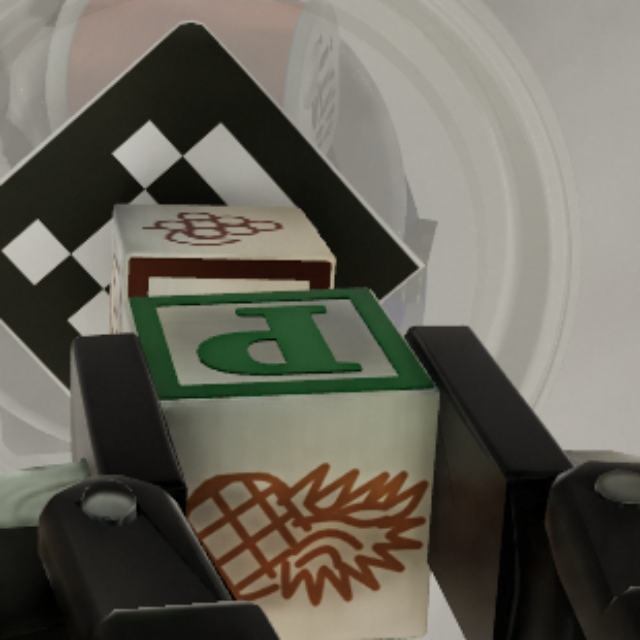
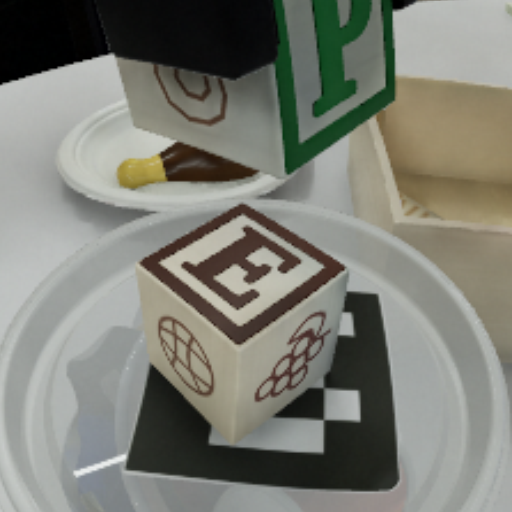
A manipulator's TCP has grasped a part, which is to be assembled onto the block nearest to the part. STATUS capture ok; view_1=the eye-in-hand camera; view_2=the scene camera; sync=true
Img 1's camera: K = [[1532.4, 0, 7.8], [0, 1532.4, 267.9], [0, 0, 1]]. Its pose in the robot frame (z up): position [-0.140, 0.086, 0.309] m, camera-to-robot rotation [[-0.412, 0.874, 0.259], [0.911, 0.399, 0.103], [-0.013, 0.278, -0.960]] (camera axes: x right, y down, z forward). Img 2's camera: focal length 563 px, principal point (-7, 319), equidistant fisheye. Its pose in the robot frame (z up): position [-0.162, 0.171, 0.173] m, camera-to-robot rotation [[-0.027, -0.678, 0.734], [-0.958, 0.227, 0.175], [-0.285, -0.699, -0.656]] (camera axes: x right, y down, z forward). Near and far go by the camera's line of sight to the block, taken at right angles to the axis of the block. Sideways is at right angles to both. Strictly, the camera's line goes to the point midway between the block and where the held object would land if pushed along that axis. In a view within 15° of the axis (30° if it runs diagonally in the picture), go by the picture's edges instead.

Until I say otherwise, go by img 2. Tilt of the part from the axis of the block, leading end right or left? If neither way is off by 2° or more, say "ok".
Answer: Right
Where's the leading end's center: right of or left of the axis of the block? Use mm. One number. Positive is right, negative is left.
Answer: 5
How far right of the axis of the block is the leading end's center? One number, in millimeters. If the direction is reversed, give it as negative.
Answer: 5
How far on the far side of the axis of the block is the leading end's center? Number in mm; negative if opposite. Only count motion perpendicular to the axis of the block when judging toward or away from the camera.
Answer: -2
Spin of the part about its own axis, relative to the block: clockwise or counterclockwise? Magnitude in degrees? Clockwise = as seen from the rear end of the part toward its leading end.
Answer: Counterclockwise, 3°
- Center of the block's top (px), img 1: (224, 355)
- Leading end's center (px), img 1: (245, 403)
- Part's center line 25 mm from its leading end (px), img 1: (284, 504)
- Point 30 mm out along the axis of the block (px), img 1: (254, 436)
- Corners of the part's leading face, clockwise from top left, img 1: (122, 294), (372, 284), (361, 506), (124, 516)
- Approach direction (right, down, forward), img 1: [0.01, -0.28, 0.96]
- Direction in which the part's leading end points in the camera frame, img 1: [-0.02, -0.34, 0.94]
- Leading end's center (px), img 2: (266, 111)
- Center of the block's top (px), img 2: (242, 263)
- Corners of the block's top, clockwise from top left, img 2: (131, 261), (242, 198), (352, 266), (238, 350)
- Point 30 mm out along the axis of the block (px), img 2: (236, 112)
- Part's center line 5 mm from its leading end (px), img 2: (261, 80)
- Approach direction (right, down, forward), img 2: [0.29, 0.70, 0.66]
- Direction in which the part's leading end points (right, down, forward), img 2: [0.34, 0.71, 0.61]
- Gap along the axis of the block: 31 mm
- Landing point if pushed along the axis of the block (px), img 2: (266, 272)
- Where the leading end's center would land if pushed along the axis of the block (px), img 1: (215, 323)
